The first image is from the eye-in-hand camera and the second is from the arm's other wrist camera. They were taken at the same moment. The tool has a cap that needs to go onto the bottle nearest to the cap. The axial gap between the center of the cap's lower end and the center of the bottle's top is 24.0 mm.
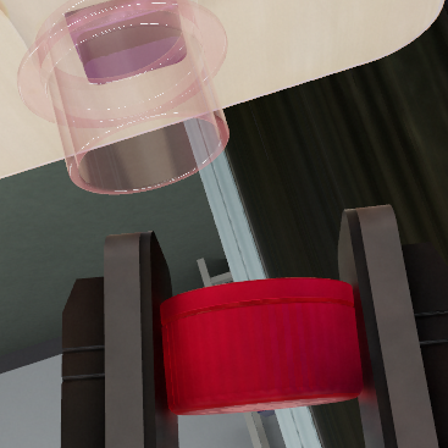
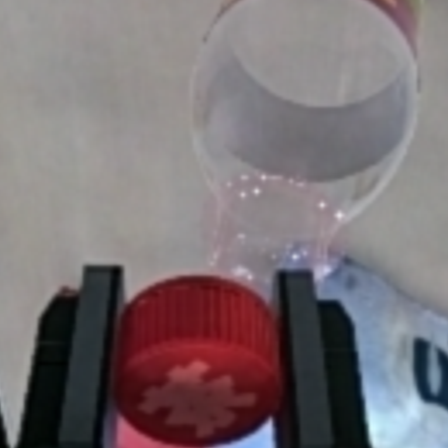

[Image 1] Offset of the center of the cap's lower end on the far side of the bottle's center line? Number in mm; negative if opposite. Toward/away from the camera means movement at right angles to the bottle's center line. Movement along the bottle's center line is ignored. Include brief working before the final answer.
Image 1: leading end at (256, 299), bottle at (150, 157)
Image 2: leading end at (198, 333), bottle at (262, 279)
Let g be the gap along the axis, d the offset away from image 1's camera, and s the offset to the right in image 1
s ≈ 8.8 mm
In image 1 it looks 24.6 mm out along the axis: 0.91 g + 0.42 d - 0.02 s = 24.6
In image 2 it looks 12.4 mm out along the axis: 0.7 g - 0.71 d + 0.06 s = 12.4
Solving: g = 24.0 mm, d = 7.0 mm
So: 7.0
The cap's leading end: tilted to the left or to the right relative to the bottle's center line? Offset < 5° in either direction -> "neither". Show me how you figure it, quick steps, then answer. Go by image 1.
Leading end at (256, 299)
10 mm back along its center line: (262, 364)
If it were straight, that would be at (276, 361)
The difference has a component of 13.8 px to the left
At about 6.74 px/mm, that's 13.8 / 6.74 = 2.0 mm
Its tail end leans asin(2.0 / 10) = 12° that way, so its leading end points to the right
So: Right
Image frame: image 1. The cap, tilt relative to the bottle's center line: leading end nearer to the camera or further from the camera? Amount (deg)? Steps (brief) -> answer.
If it were straight, the cap would be seen about 77° from end-on
It's seen about 80° from end-on
Its tail end leans 80 - 77 = 3° further from the camera, so its leading end points nearer to the camera
So: Nearer, 3°
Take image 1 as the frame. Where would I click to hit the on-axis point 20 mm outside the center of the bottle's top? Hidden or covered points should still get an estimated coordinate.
(187, 280)
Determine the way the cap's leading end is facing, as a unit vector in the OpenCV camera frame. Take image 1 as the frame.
[-0.09, -0.98, 0.20]
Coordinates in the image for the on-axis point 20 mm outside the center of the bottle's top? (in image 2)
(246, 350)
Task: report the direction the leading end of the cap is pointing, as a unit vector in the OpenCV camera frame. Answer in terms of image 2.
[-0.04, -0.66, 0.75]
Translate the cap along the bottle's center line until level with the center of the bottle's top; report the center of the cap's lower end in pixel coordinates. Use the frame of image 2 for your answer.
(223, 247)
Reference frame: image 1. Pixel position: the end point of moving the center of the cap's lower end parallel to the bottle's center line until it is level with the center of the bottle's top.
(211, 158)
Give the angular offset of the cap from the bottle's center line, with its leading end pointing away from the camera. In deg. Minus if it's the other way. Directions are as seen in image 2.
4
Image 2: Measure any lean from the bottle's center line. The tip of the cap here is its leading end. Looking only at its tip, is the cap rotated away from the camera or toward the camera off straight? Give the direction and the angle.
Away from the camera, 4°
